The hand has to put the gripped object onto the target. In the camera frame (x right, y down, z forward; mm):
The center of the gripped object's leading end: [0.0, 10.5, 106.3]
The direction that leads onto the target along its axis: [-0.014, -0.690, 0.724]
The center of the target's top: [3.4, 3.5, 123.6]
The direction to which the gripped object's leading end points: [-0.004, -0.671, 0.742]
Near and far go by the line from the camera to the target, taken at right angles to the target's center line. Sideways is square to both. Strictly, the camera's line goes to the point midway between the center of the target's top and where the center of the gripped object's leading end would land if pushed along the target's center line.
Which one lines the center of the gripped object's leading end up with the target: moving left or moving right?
Right

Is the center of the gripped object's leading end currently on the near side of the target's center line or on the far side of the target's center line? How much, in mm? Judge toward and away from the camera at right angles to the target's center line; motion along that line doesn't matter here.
7.0 mm to the near side

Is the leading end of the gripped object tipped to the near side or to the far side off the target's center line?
Far side

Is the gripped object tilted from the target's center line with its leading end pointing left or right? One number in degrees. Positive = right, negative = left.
1
